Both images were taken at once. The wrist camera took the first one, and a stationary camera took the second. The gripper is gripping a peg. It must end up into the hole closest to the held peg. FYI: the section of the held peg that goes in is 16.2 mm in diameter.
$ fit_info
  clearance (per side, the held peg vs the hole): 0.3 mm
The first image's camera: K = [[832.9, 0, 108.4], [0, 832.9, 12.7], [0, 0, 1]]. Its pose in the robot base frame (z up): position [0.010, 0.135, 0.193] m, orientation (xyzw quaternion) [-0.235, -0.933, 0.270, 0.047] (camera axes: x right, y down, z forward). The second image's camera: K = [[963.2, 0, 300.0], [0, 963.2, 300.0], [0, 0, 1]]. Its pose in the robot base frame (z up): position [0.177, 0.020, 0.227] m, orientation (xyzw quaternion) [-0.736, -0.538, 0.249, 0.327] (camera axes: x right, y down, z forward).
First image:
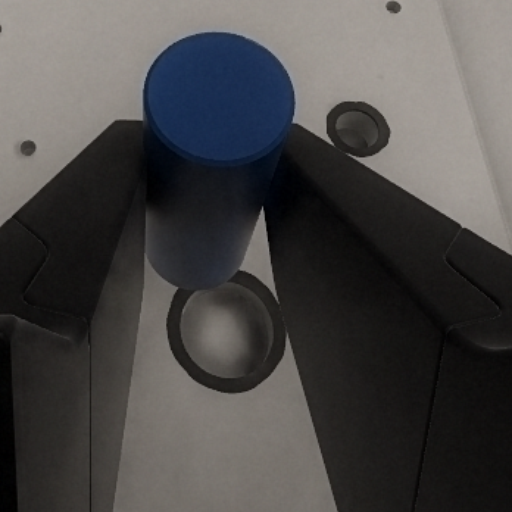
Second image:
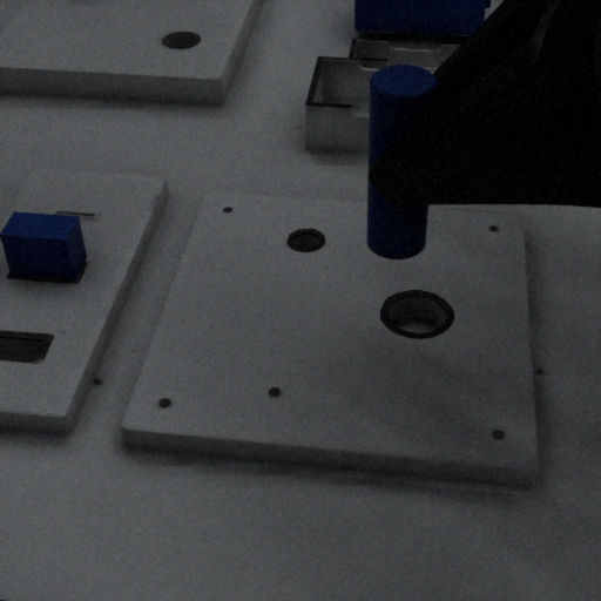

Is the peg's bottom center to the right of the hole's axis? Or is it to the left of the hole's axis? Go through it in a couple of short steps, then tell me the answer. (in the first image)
Bottom at (194, 238), hole at (226, 327)
Gap along the axis ≈ 31.6 mm
Pushed straight in, it lands at (186, 288)
Its miss has a component of 37.8 px to the left
Scale that way ≈ 5.38 px/mm
Offset = 37.8 / 5.38 = 7.0 mm
Final answer: Left
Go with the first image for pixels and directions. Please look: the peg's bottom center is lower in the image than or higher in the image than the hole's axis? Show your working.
Bottom at (194, 238), hole at (226, 327)
Gap along the axis ≈ 31.6 mm
Pushed straight in, it lands at (186, 288)
Its miss has a component of 40.1 px toward the top of the picture
Scale that way ≈ 5.57 px/mm
Offset = 40.1 / 5.57 = 7.2 mm
Final answer: Higher
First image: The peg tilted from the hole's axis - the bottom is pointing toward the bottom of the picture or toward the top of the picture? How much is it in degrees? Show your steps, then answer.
Bottom at (194, 238)
30 mm back along its center line: (206, 164)
If it were straight, that would be at (206, 168)
The difference has a component of 3.8 px toward the top of the picture
At about 7.53 px/mm, that's 3.8 / 7.53 = 0.5 mm
Its rear end leans asin(0.5 / 30) = 1° that way, so its bottom points toward the bottom of the picture
Final answer: Down, 1°
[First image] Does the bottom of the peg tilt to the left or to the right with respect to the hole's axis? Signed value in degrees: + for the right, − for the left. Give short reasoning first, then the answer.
Bottom at (194, 238)
30 mm back along its center line: (206, 164)
If it were straight, that would be at (206, 168)
The difference has a component of 0.6 px to the right
At about 7.96 px/mm, that's 0.6 / 7.96 = 0.1 mm
Its rear end leans asin(0.1 / 30) = 0° that way
Final answer: 0
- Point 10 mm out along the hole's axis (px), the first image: (231, 316)
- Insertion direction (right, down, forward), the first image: [0.04, 0.53, 0.85]
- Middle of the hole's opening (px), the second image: (417, 313)
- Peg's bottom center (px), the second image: (396, 242)
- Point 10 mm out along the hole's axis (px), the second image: (419, 288)
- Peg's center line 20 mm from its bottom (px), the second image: (398, 181)
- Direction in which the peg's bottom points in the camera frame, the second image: [0.03, 0.75, 0.66]
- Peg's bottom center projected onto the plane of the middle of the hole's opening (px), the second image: (390, 326)
